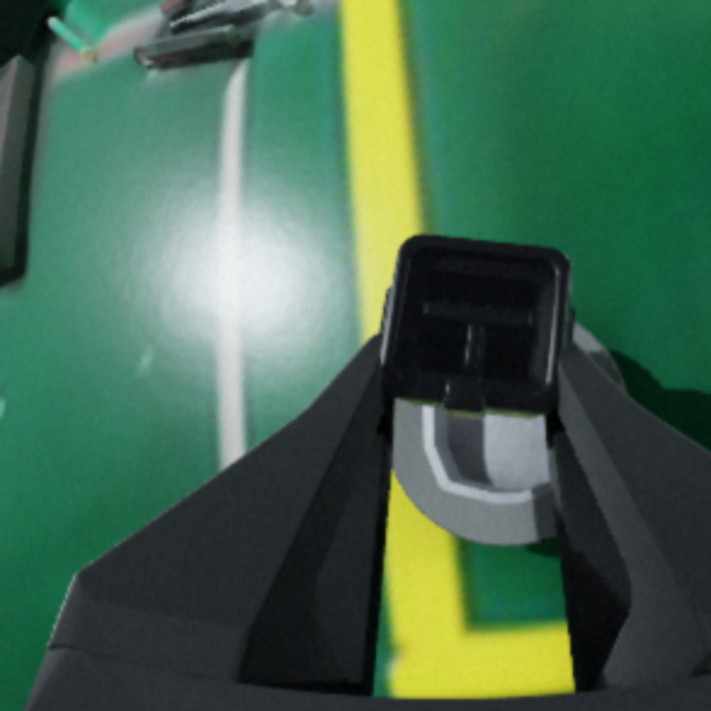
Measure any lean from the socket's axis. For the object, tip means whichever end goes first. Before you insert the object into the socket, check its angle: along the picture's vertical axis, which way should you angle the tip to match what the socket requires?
Up
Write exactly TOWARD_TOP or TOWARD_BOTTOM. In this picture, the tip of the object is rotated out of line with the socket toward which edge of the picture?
TOWARD_BOTTOM
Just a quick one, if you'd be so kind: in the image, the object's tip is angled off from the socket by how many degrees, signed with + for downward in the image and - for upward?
+3°
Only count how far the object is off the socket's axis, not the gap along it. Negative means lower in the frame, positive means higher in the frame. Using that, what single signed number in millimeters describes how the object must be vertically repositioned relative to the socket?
-14.1 mm
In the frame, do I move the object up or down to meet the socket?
down
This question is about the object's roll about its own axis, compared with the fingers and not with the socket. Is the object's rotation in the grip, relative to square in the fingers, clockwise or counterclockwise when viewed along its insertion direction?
Clockwise
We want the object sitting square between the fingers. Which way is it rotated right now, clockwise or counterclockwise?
Right now it's rotated clockwise, by 9°.
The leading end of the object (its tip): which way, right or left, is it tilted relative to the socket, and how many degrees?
Left, 8°
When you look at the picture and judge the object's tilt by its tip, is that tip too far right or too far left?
The tip is too far left.
